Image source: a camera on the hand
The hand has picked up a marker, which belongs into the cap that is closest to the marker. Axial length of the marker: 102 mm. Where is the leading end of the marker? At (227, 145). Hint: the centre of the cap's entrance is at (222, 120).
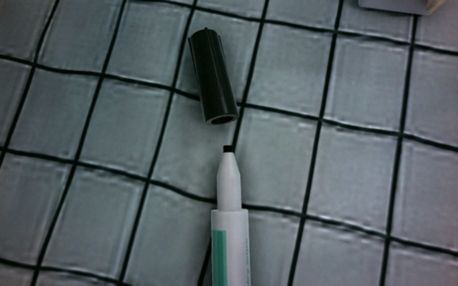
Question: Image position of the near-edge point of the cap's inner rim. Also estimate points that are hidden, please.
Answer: (221, 117)

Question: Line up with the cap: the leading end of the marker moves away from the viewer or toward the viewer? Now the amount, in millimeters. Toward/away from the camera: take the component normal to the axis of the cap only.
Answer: Away, 2 mm

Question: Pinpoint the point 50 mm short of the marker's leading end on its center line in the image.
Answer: (231, 267)

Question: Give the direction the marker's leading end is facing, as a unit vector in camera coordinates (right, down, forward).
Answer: [-0.03, -0.99, 0.16]

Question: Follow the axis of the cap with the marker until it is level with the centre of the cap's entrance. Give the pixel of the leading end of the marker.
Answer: (221, 119)

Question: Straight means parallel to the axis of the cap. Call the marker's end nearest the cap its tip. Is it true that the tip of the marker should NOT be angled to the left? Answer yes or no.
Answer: no

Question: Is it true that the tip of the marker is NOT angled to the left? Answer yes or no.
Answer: yes

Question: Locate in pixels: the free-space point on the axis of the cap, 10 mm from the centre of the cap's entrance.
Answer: (226, 141)

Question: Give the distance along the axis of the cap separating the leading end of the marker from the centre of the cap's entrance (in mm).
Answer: 12 mm

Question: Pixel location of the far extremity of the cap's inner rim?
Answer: (222, 123)

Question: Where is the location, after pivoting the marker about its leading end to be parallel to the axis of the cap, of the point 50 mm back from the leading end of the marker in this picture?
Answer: (254, 265)
